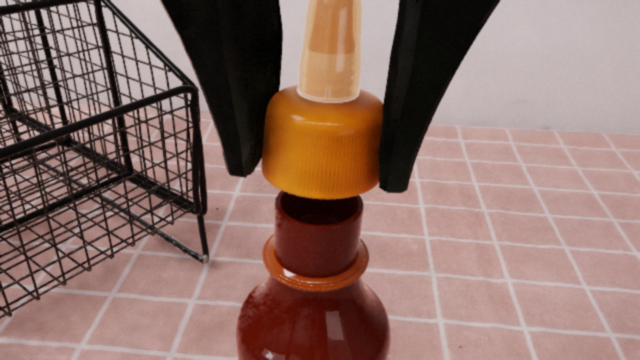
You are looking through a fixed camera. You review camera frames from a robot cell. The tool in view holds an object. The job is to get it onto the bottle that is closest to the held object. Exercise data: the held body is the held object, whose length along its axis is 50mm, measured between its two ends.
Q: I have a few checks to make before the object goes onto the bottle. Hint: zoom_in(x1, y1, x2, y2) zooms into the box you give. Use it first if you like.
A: zoom_in(140, 0, 480, 340)
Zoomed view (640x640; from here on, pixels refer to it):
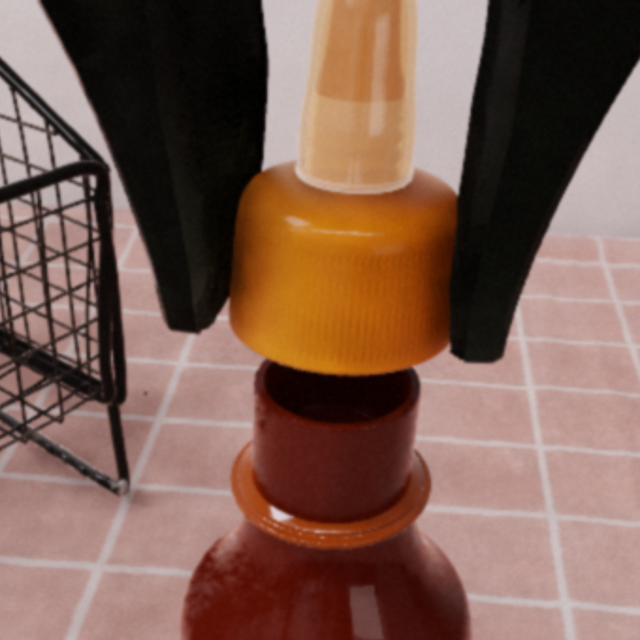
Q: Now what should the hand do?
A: Tilt the object's back end 4° toward the camera, pivoting on its lower end. Then guide it straight on.
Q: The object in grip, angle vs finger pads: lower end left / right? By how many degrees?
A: 0°
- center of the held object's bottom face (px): (342, 321)
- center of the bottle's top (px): (337, 379)
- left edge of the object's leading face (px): (229, 315)
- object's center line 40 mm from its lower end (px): (358, 32)
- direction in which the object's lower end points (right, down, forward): [-0.05, 0.89, 0.46]
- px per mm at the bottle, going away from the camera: 3.7
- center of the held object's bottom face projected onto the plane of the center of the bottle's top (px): (339, 379)
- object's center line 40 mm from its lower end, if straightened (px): (355, 36)
